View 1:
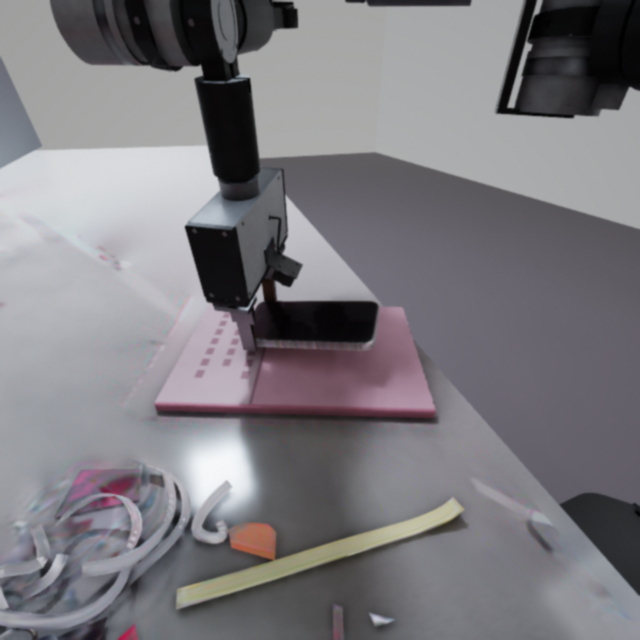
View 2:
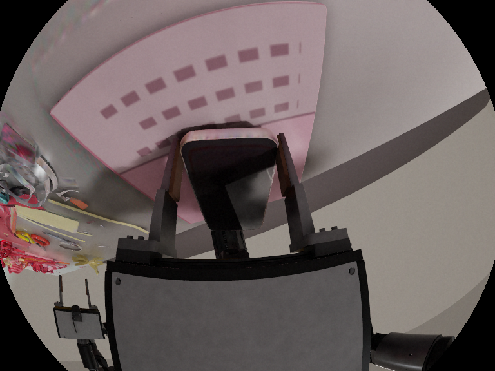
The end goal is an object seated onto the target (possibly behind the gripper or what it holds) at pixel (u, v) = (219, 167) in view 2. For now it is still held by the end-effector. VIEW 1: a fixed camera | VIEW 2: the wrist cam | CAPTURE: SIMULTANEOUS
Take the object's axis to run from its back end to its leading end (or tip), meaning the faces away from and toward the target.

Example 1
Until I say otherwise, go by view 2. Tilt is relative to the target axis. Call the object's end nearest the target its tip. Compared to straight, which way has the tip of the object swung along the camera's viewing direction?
Away from the camera
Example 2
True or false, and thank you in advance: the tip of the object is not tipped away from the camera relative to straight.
False
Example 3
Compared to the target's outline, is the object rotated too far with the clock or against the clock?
with
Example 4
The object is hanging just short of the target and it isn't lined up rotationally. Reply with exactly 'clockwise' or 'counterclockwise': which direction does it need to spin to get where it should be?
counterclockwise
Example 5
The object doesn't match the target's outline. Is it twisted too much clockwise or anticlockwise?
clockwise
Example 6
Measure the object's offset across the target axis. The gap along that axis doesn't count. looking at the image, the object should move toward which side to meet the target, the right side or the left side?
the left side
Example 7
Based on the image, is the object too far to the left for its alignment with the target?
No
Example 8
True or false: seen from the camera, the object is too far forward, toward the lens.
False
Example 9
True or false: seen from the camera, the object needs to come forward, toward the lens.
True
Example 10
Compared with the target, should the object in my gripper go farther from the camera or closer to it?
It should go closer to the camera.
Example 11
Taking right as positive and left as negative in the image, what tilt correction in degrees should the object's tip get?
-10°
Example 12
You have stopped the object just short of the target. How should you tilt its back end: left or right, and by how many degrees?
Right, 10°
